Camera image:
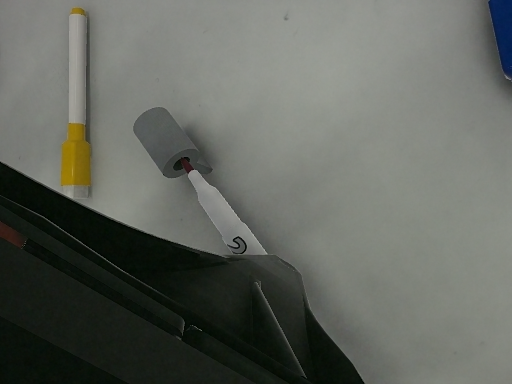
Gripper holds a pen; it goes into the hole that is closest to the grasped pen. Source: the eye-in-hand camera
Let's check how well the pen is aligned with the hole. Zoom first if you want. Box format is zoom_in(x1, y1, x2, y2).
zoom_in(150, 140, 250, 240)
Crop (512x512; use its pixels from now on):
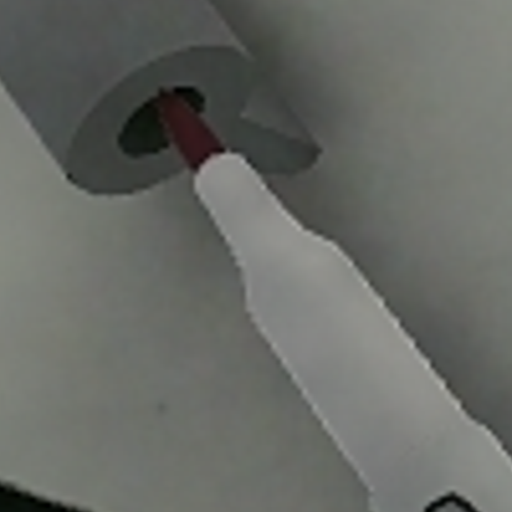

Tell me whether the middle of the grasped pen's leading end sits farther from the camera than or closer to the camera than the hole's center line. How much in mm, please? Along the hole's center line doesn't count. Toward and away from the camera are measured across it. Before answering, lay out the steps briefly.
Leading end at (159, 90), hole at (161, 122)
Gap along the axis ≈ 0.5 mm
Pushed straight in, it lands at (155, 85)
Its miss has a component of 32.9 px closer to the camera
Scale that way ≈ 6.38 px/mm
Offset = 32.9 / 6.38 = 5.2 mm
Answer: 5.2 mm closer

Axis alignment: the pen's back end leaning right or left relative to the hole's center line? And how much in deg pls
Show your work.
Leading end at (159, 90)
30 mm back along its center line: (355, 364)
If it were straight, that would be at (359, 363)
The difference has a component of 3.6 px left
At about 13.17 px/mm, that's 3.6 / 13.17 = 0.3 mm
Its back end leans asin(0.3 / 30) = 1° that way, so its leading end points right
Answer: 1° left

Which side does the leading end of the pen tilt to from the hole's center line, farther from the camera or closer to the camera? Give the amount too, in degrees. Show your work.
If it were straight, the pen would be seen about 59° from end-on
It's seen about 58° from end-on
Its back end leans 59 - 58 = 1° closer to the camera, so its leading end points farther from the camera
Answer: 1° farther

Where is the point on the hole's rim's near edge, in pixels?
(146, 101)

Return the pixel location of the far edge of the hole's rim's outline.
(176, 142)

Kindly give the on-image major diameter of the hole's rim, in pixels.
99

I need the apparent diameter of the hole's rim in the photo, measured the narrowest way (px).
51

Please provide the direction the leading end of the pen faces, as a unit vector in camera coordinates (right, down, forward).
[-0.56, -0.73, 0.39]
